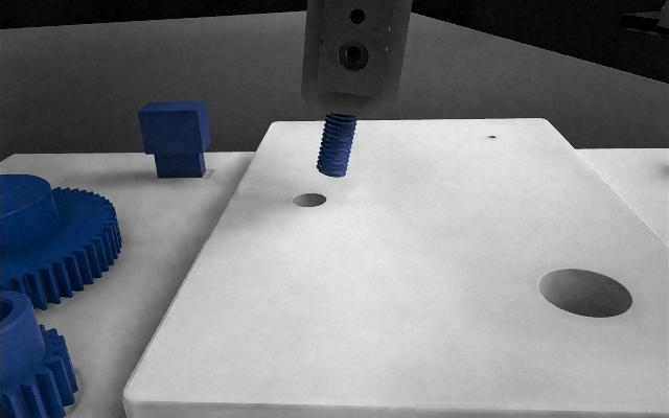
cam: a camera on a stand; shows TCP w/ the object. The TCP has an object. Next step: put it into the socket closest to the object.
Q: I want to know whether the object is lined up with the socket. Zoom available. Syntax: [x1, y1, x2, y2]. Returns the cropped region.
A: [260, 110, 390, 240]
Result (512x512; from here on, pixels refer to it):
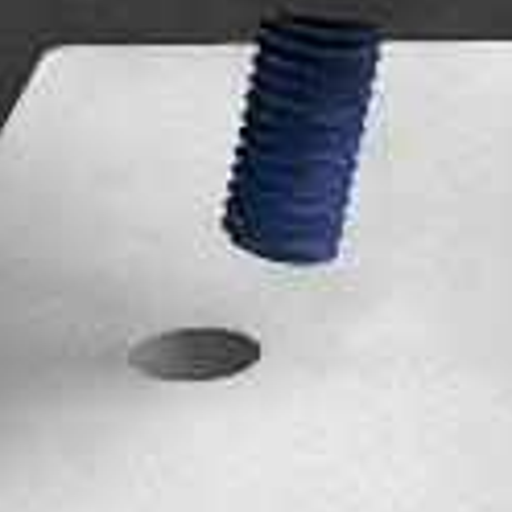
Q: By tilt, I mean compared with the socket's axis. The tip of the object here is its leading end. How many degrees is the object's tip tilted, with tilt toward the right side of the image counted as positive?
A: -12.6°
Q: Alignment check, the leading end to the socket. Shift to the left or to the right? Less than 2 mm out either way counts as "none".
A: left
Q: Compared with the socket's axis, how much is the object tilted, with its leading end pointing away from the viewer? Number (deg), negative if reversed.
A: 2.0
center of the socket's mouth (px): [194, 352]
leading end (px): [279, 240]
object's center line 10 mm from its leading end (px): [307, 102]
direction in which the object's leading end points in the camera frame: [-0.19, 0.88, 0.44]
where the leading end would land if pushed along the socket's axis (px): [283, 349]
